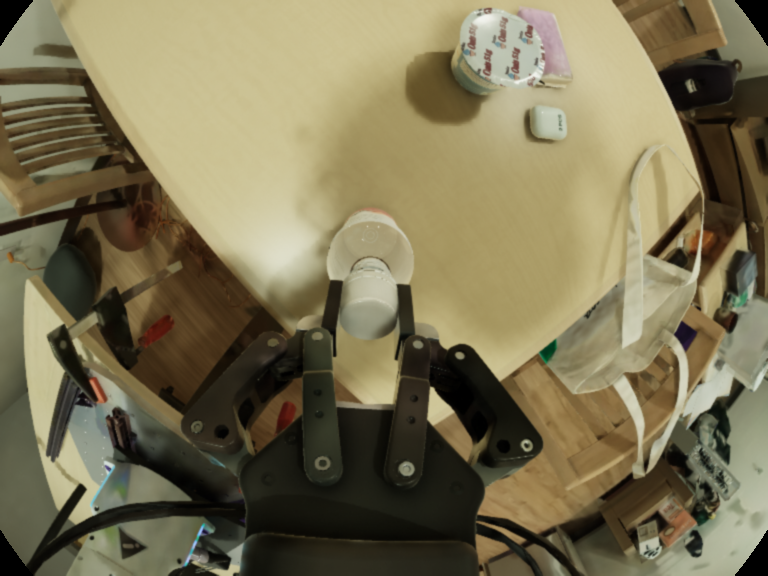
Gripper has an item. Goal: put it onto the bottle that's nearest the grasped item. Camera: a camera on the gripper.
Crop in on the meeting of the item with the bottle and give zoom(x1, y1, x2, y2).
zoom(330, 250, 430, 350)
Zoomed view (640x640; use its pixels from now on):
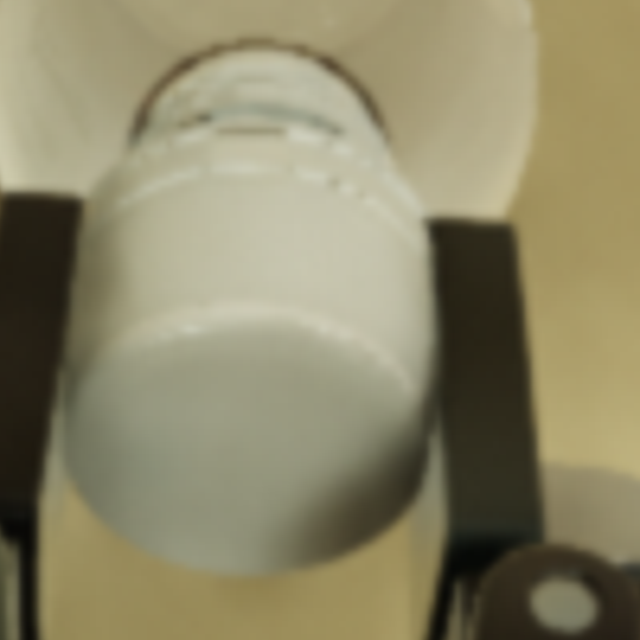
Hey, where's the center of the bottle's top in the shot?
[258, 237]
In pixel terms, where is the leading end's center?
[254, 268]
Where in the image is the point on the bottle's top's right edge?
[398, 237]
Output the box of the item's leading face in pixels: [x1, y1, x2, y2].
[69, 115, 440, 403]
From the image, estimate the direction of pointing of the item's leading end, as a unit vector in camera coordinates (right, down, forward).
[0.00, -0.62, 0.78]
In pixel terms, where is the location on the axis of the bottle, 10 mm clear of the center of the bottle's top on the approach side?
[258, 273]
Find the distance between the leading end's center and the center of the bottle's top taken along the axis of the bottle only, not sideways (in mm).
6.8
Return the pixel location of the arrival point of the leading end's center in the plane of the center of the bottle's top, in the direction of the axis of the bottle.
[254, 243]
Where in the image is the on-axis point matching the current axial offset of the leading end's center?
[258, 261]
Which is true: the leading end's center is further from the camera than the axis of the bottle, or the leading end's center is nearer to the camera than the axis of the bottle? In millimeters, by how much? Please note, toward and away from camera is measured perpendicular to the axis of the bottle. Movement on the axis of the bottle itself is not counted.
0.6 mm further
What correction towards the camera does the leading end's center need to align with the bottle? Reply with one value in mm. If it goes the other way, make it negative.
0.6
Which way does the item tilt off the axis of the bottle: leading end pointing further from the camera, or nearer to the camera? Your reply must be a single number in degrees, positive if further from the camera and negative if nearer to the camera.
-20
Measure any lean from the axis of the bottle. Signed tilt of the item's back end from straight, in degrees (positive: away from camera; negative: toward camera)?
+20°
